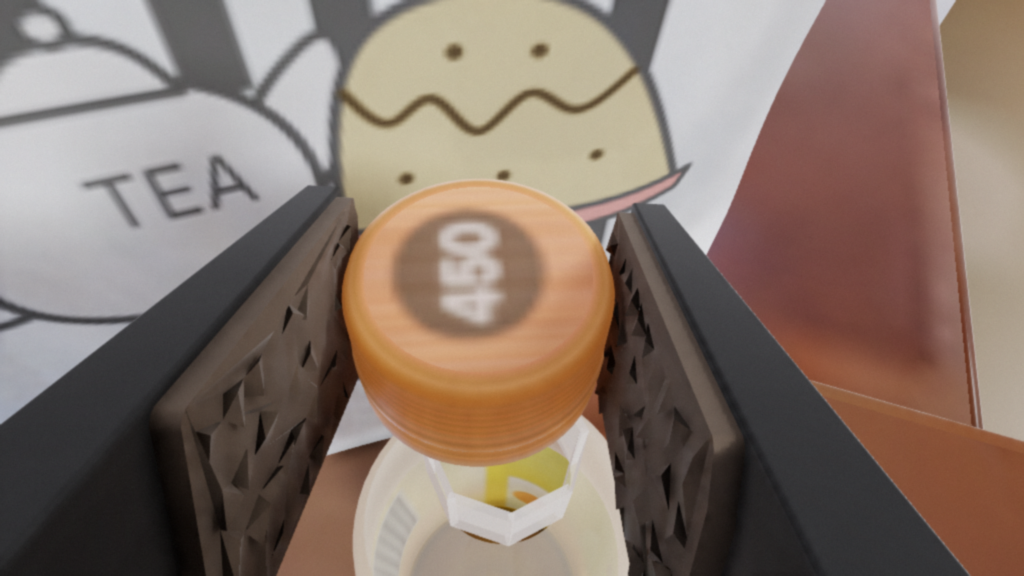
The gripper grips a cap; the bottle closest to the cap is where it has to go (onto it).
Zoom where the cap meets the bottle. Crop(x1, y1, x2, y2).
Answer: crop(270, 206, 640, 576)
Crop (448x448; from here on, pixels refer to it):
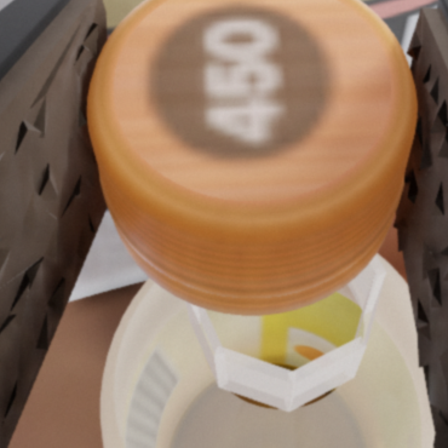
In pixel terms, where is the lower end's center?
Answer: (254, 177)
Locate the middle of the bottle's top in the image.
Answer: (285, 278)
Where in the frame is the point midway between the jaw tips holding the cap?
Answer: (257, 104)
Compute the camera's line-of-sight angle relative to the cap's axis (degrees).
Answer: 29°
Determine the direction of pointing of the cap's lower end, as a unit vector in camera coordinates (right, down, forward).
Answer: [-0.04, 0.57, 0.82]
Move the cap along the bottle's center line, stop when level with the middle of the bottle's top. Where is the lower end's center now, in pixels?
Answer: (254, 249)
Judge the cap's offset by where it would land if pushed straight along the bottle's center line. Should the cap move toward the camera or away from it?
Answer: toward
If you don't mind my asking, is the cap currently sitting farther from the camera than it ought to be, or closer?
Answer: farther
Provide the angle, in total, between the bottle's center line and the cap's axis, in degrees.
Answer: 1°
